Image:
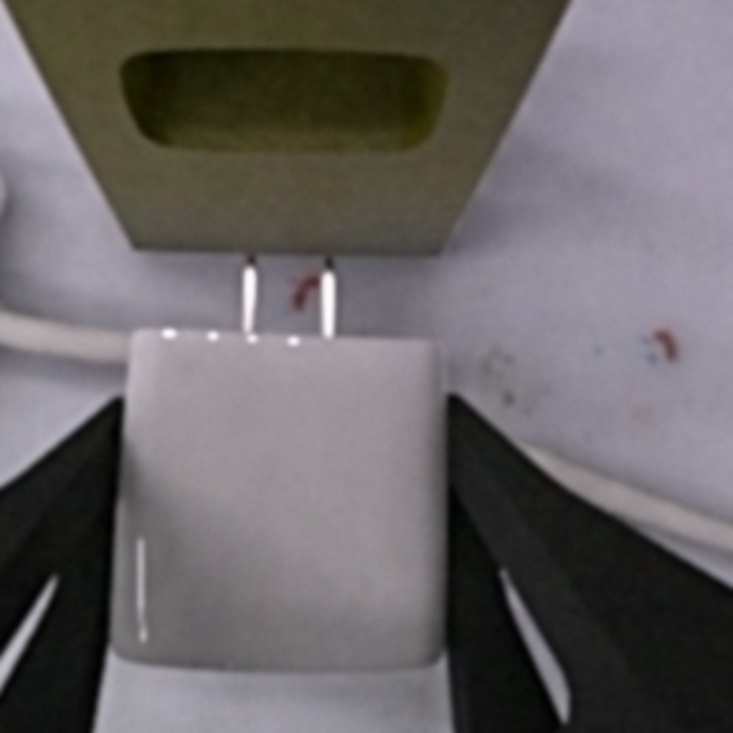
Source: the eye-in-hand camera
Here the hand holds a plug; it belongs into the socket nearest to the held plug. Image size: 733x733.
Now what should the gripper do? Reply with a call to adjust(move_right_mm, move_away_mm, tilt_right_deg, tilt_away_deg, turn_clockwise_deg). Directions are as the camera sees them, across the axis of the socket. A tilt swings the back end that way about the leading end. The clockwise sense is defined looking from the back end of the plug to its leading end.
adjust(-1.7, -14.2, 0, -1, -4)

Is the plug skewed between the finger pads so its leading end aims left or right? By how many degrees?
Left, 0.1°

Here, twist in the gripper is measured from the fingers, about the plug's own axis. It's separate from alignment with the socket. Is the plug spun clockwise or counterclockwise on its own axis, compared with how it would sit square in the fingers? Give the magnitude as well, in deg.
Clockwise, 3.6°
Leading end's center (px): (289, 258)
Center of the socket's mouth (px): (283, 106)
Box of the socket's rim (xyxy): [118, 48, 448, 153]
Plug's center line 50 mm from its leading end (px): (279, 566)
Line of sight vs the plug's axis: 71.0°
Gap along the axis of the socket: 21 mm
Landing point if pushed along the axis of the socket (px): (292, 148)
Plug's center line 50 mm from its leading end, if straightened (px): (281, 566)
